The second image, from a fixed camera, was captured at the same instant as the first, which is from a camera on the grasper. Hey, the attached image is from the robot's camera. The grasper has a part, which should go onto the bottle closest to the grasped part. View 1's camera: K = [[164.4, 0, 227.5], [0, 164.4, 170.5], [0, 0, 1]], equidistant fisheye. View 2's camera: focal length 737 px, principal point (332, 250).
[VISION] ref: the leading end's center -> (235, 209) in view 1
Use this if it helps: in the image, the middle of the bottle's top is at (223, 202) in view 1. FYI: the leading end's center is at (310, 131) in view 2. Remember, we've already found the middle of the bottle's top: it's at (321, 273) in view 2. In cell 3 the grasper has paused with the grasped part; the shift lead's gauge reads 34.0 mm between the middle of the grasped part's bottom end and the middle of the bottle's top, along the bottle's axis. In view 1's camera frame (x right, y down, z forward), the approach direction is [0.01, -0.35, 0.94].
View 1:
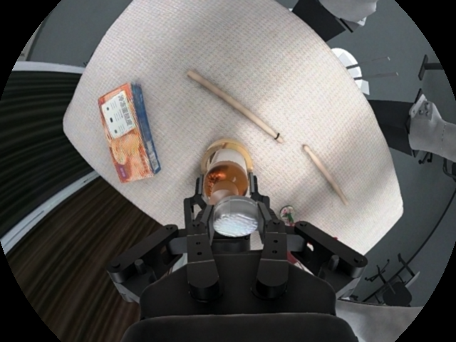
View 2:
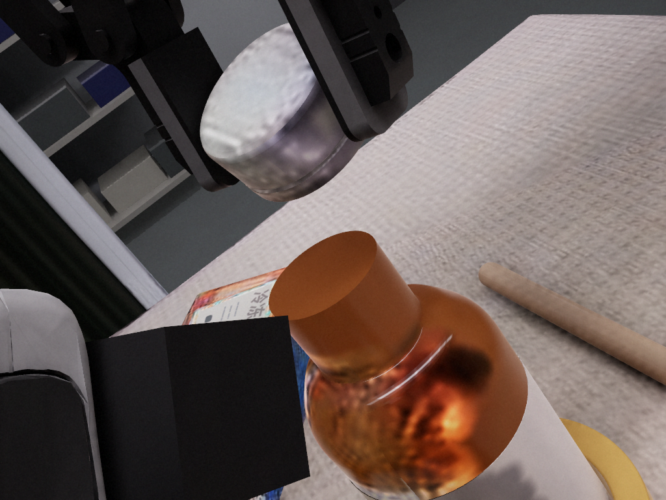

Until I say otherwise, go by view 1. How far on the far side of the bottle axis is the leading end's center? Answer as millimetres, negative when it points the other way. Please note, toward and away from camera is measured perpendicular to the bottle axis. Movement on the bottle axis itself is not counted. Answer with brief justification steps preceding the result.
View 1: leading end at (235, 209), bottle at (223, 202)
View 2: leading end at (310, 131), bottle at (321, 273)
Let g be the gap along the axis, d the offset away from view 1's camera, and s the offset to the right in view 1
s ≈ 12.6 mm
In view 1 it looks 5.6 mm out along the axis: 0.52 g + 0.85 d - 0.05 s = 5.6
In view 2 it looks 30.1 mm out along the axis: 0.88 g - 0.33 d - 0.34 s = 30.1
Solving: g = 34.0 mm, d = -13.5 mm
Answer: -13.5

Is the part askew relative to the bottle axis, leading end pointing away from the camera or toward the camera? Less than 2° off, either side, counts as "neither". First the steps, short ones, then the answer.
Leading end at (235, 209)
10 mm back along its center line: (236, 218)
If it were straight, that would be at (236, 215)
The difference has a component of 3.0 px away from the camera
At about 0.9 px/mm, that's 3.0 / 0.9 = 3.3 mm
Its rear end leans asin(3.3 / 10) = 19° that way, so its leading end points toward the camera
Answer: Toward

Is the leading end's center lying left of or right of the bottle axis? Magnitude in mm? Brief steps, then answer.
Leading end at (235, 209), bottle at (223, 202)
Gap along the axis ≈ 34.0 mm
Pushed straight on, it lands at (234, 192)
Its miss has a component of 11.1 px right
Scale that way ≈ 0.88 px/mm
Offset = 11.1 / 0.88 = 12.6 mm
Answer: Right, 12.6 mm

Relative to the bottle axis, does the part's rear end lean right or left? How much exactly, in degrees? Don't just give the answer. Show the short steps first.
Leading end at (235, 209)
10 mm back along its center line: (236, 218)
If it were straight, that would be at (236, 215)
The difference has a component of 0.1 px right
At about 1.13 px/mm, that's 0.1 / 1.13 = 0.1 mm
Its rear end leans asin(0.1 / 10) = 1° that way, so its leading end points left
Answer: Right, 1°
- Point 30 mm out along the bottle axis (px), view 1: (222, 218)
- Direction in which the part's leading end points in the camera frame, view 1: [0.01, -0.64, 0.77]
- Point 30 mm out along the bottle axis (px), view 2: (259, 188)
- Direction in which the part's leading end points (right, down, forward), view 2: [0.60, 0.46, 0.65]
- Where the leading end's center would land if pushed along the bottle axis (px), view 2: (376, 232)
